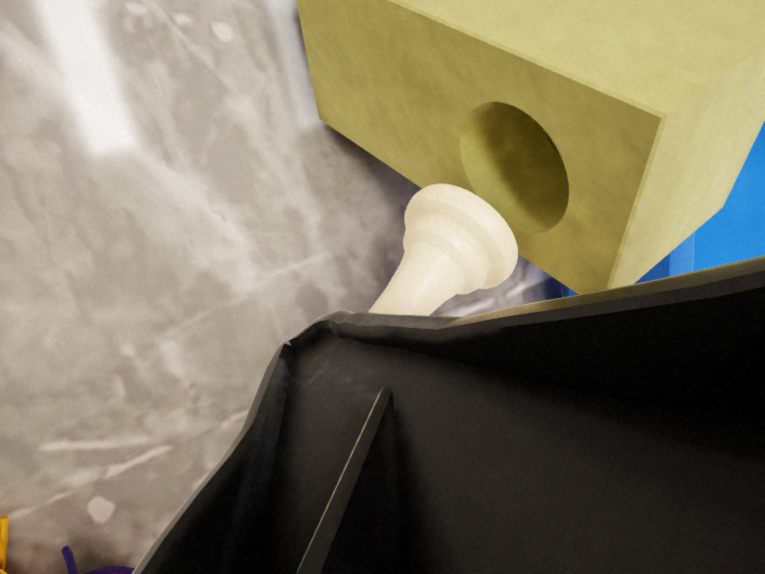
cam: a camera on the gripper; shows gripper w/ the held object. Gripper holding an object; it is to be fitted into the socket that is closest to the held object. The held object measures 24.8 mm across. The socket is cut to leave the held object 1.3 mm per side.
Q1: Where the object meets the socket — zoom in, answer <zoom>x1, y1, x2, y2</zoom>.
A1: <zoom>250, 20, 600, 370</zoom>
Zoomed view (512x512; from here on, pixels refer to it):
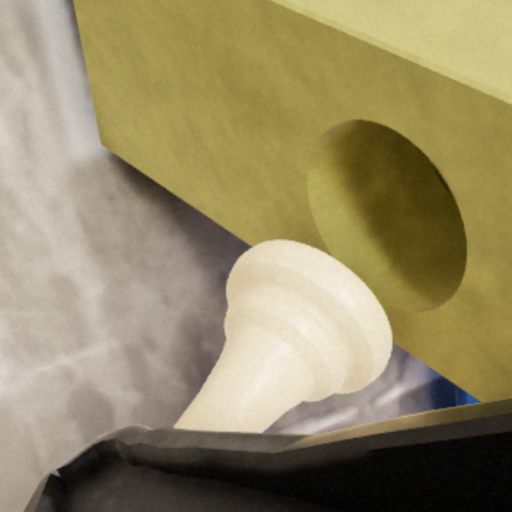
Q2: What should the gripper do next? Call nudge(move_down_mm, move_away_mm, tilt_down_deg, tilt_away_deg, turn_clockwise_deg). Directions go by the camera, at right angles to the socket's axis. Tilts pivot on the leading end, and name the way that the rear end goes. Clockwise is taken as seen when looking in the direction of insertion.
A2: nudge(-4.9, -9.2, -14, 3, 0)
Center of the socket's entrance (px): (380, 220)
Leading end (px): (315, 308)
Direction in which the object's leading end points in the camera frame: [0.60, -0.69, 0.40]
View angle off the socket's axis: 52°
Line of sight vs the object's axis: 57°
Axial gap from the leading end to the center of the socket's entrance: 10 mm
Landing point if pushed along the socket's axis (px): (365, 274)
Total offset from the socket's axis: 10 mm
